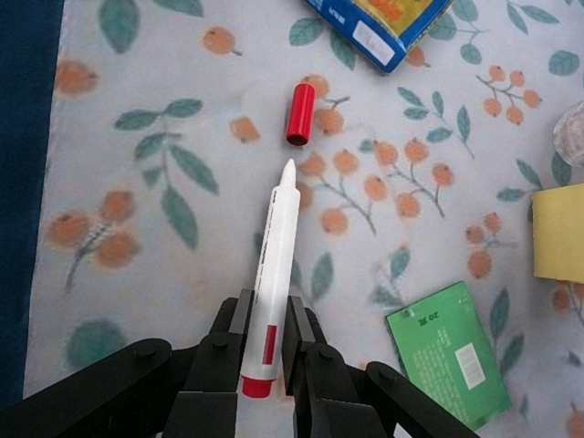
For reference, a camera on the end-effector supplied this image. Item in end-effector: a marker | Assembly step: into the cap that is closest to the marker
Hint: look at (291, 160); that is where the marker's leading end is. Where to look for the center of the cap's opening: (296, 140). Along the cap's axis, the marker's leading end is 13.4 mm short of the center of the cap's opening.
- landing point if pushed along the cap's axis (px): (294, 141)
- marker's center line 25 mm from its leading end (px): (286, 191)
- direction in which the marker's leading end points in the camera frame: [0.12, -0.91, 0.40]
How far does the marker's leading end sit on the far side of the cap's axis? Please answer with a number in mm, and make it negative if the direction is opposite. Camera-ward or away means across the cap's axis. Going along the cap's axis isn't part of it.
2.4
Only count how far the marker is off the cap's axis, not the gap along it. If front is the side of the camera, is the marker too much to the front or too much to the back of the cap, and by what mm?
Too much to the back, 2.4 mm.
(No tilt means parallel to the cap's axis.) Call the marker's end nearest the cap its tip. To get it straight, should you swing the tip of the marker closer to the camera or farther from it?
closer
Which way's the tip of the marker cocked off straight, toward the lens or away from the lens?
Away
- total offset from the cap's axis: 2.9 mm
